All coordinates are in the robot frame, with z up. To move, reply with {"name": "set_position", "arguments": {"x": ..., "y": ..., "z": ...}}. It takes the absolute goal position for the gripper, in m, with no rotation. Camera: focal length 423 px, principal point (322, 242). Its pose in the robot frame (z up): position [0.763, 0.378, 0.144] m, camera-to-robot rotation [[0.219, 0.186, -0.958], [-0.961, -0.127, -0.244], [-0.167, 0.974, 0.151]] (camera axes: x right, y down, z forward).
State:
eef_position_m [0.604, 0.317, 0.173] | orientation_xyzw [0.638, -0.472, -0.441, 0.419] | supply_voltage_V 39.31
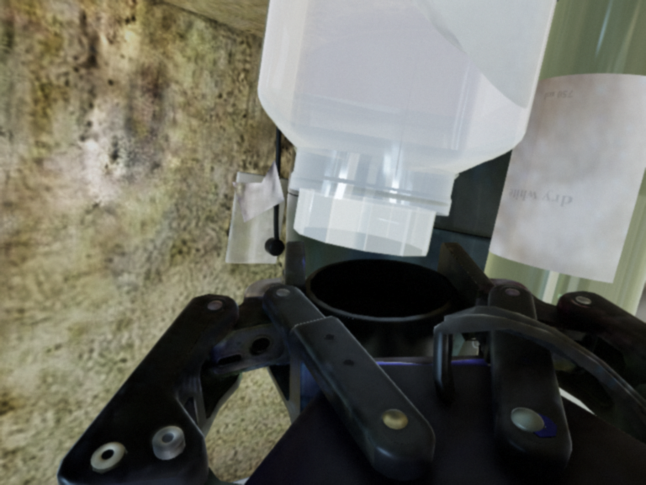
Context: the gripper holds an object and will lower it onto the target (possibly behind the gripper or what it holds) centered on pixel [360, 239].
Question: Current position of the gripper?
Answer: [0.604, 0.317, 0.173]
